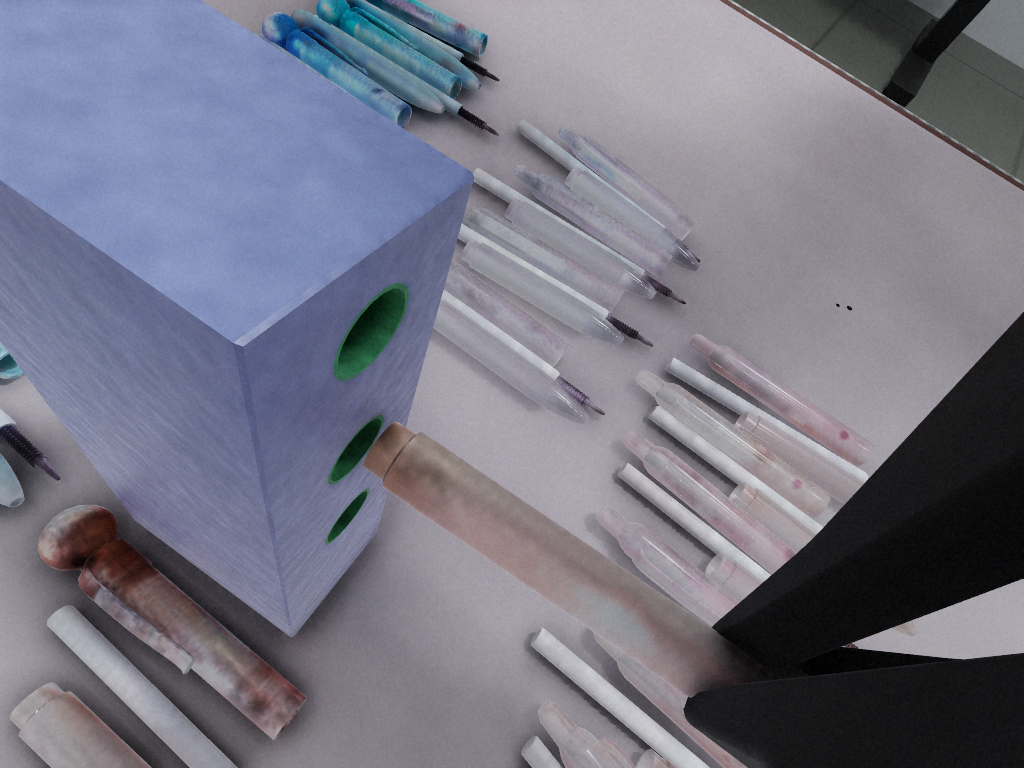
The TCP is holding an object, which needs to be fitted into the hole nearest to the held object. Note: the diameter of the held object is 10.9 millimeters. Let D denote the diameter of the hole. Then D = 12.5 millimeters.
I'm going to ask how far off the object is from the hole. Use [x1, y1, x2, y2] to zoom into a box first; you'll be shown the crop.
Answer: [330, 330, 650, 650]
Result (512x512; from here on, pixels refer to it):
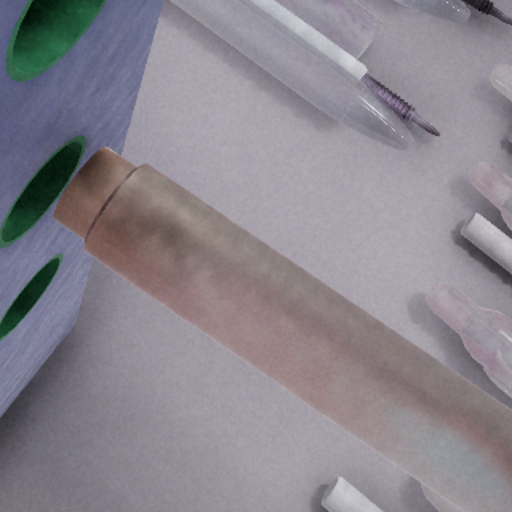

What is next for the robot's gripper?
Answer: Shift the object 0.29 cm down in the image. Then guide it straight in.

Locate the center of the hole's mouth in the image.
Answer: (43, 191)

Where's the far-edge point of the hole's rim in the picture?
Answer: (55, 198)

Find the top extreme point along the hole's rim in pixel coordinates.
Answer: (81, 142)

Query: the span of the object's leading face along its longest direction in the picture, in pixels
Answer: 90 px

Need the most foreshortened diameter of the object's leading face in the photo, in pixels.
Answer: 17 px

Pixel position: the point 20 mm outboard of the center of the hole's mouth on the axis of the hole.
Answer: (200, 301)

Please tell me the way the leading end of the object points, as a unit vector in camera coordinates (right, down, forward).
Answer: [-0.83, -0.55, 0.06]

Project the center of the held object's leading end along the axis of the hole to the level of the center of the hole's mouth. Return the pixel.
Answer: (60, 168)
